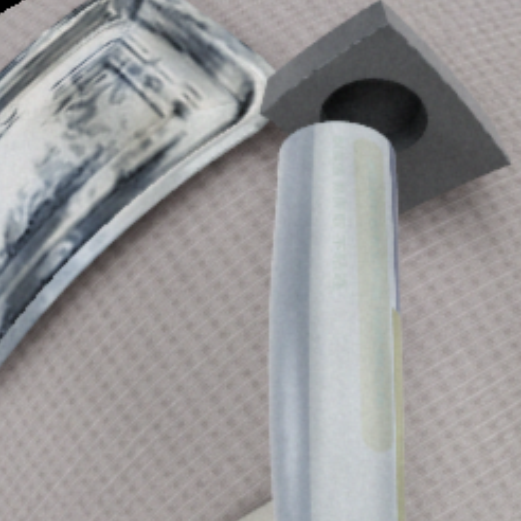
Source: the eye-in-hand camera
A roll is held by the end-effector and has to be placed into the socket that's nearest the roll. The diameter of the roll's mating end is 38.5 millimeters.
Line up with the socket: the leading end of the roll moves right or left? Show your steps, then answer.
Leading end at (336, 154), socket at (373, 119)
Gap along the axis ≈ 28.0 mm
Pushed straight in, it lands at (336, 119)
Its miss has a component of 37.8 px left
Scale that way ≈ 2.71 px/mm
Offset = 37.8 / 2.71 = 13.9 mm
Answer: Right
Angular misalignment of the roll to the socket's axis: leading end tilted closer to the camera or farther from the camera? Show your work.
Leading end at (336, 154)
50 mm back along its center line: (338, 266)
If it were straight, that would be at (337, 242)
The difference has a component of 26.5 px farther from the camera
At about 2.24 px/mm, that's 26.5 / 2.24 = 11.8 mm
Its tail end leans asin(11.8 / 50) = 14° that way, so its leading end points closer to the camera
Answer: Closer
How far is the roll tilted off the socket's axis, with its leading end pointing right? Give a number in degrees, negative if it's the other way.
1
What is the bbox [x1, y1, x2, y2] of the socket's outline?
[319, 78, 427, 156]
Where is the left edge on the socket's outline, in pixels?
(319, 122)
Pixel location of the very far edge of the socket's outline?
(375, 157)
